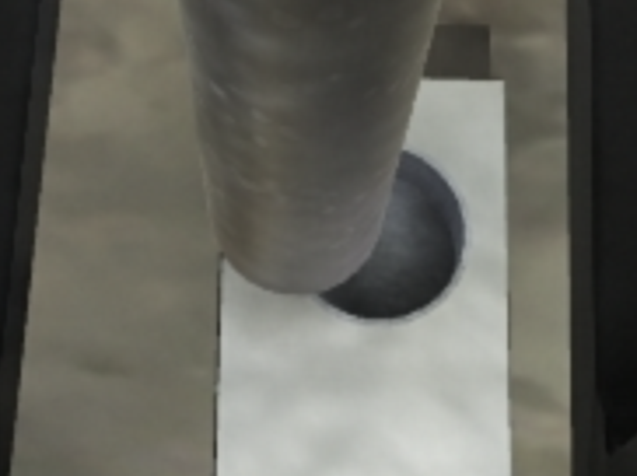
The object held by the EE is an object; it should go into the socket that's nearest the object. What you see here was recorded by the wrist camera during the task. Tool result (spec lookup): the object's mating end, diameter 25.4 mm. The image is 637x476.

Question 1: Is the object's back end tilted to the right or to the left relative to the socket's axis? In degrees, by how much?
0.4° right

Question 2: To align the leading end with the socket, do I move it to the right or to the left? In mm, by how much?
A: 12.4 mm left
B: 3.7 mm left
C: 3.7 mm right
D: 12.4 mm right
D

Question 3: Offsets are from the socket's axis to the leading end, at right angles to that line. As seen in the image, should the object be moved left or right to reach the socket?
Right

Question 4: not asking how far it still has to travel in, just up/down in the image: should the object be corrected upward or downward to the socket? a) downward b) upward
a

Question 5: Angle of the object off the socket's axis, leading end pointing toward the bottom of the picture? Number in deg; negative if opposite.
-1.0

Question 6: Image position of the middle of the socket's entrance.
(377, 231)

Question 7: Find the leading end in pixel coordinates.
(295, 207)

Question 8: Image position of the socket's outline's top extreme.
(375, 145)

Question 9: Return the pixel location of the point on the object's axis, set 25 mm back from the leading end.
(299, 174)

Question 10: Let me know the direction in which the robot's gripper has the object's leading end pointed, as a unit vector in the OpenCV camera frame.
[0.02, 0.36, 0.93]

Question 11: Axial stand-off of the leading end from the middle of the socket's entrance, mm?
Can't tell exactly when looking along the axis: about 0 to 21 mm. A look from the side would help.

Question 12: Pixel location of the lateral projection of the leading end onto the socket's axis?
(381, 213)

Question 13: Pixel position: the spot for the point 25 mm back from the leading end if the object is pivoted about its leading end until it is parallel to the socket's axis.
(297, 171)

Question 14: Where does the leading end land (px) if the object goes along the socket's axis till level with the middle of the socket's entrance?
(294, 225)
